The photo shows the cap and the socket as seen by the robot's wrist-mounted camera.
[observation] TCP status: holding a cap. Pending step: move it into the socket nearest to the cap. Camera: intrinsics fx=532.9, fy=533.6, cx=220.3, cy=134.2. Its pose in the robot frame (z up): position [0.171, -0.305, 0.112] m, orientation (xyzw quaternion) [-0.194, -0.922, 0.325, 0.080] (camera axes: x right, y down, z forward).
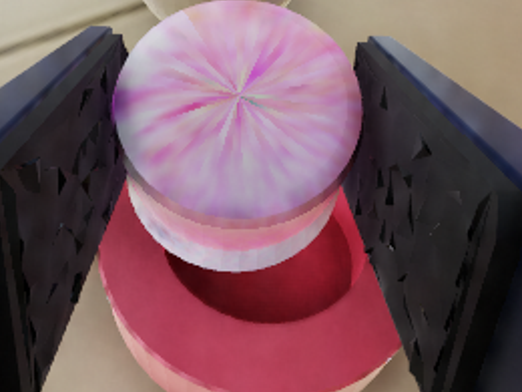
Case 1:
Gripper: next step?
Tilt the cap's rear end 14° further from the camera, pivoting on its leading end. Shift the cap 6.9 mm to the right and 1.9 mm nearer to the camera. Then guide it straight in.
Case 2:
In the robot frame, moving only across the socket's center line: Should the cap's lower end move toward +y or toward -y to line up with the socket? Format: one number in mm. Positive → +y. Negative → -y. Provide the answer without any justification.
5.2
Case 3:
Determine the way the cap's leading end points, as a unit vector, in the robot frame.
[-0.11, -0.22, -0.97]
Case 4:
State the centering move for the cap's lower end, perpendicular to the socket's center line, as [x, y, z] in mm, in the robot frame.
[-4.9, 5.2, 0.0]
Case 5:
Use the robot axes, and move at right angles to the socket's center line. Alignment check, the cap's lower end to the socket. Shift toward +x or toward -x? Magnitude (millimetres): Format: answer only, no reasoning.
4.9 mm -x
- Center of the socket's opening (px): (263, 219)
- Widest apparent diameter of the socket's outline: 211 px
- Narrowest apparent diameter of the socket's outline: 183 px
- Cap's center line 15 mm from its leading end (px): (236, 127)
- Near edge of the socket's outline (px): (254, 322)
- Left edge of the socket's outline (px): (161, 206)
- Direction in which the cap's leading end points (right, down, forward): [-0.01, 0.42, 0.91]
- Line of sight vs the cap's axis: 22°
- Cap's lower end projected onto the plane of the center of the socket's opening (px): (230, 207)
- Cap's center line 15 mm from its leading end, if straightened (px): (237, 107)
